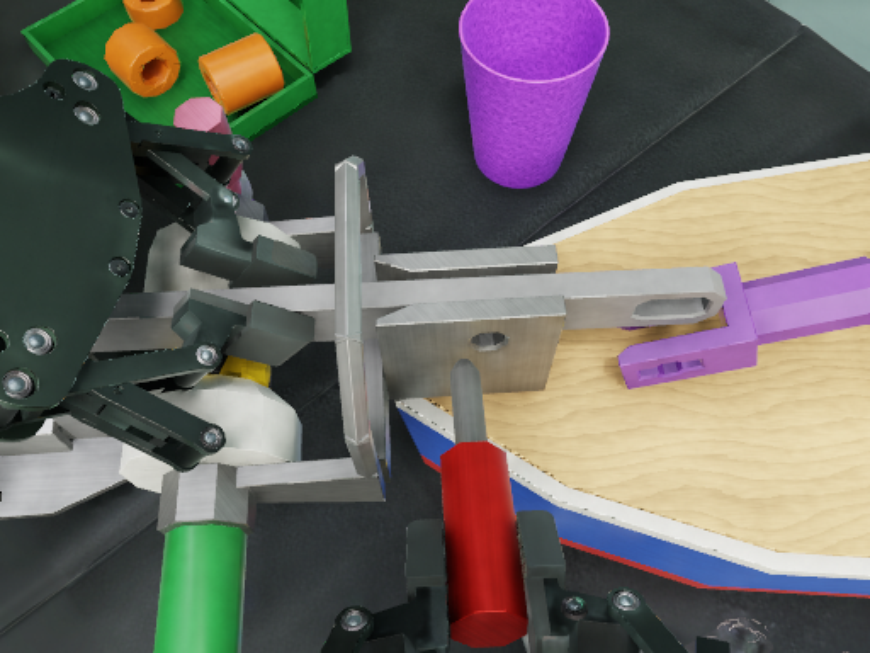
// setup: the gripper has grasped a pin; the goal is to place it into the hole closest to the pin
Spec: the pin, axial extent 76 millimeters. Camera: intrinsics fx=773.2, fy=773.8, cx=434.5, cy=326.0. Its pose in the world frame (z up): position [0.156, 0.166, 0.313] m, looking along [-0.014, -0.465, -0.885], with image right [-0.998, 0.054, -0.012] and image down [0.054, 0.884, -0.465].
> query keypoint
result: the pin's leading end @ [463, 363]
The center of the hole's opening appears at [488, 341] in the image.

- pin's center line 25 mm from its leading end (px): [470, 434]
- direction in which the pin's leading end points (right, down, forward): [-0.04, -0.69, 0.73]
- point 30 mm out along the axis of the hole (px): [498, 445]
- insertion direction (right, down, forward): [-0.05, -0.89, 0.46]
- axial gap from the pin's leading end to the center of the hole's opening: 4.8 mm
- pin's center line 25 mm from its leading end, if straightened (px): [470, 450]
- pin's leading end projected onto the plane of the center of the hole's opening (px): [462, 347]
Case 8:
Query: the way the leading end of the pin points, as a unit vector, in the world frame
[0.00, -0.95, -0.32]
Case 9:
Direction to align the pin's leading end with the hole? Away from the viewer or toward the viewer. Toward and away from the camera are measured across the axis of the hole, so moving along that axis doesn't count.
toward
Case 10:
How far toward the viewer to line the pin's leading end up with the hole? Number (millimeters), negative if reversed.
2.6
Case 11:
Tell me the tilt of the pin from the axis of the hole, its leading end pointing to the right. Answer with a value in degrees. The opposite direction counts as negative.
-1.1
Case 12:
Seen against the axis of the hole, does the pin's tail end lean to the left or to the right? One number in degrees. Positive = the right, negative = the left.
1.1
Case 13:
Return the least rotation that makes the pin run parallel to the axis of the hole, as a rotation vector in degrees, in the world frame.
[-19, 0, 0]
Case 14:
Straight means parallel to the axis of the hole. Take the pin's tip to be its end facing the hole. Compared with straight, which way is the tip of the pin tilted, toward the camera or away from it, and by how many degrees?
Away from the camera, 19.2°
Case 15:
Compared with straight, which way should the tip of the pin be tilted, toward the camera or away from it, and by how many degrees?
Toward the camera, 19.2°
